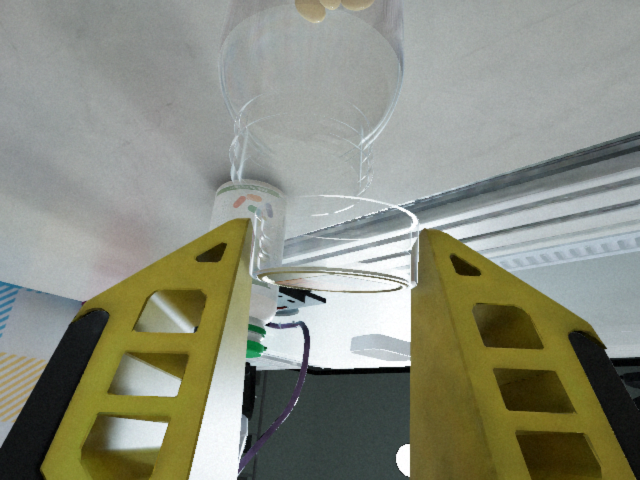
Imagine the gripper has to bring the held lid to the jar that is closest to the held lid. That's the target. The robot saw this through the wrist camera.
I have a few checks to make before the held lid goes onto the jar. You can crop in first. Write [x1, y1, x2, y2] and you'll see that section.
[140, 80, 520, 460]
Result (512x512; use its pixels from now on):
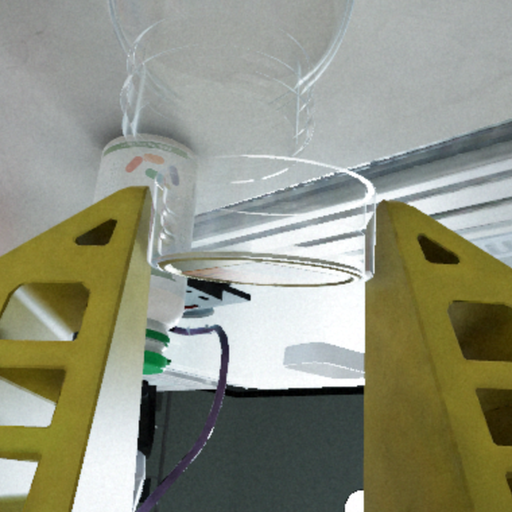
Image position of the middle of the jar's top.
(214, 141)
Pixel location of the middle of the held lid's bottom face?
(264, 190)
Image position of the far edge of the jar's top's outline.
(214, 183)
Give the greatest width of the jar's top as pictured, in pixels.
187 px
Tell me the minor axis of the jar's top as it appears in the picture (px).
97 px
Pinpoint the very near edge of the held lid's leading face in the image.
(273, 155)
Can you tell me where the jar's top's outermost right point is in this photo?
(307, 149)
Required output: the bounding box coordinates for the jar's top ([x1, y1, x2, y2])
[121, 85, 307, 183]
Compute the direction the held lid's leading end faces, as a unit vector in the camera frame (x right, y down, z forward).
[0.07, -0.97, 0.22]
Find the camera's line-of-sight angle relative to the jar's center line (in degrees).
59.2°
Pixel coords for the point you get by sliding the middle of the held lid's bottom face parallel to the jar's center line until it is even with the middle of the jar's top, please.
(266, 151)
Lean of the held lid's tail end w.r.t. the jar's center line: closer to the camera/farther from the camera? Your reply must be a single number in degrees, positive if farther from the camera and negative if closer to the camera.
11.0
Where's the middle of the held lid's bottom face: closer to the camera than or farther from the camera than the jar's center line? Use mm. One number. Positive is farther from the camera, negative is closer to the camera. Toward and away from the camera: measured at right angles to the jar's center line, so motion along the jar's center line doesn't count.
2.1
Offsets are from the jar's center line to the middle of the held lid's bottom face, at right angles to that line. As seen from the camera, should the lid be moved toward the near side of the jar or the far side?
near
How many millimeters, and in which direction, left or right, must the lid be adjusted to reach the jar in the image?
9.5 mm, left
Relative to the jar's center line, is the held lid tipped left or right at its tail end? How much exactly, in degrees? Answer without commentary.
right, 0.5°
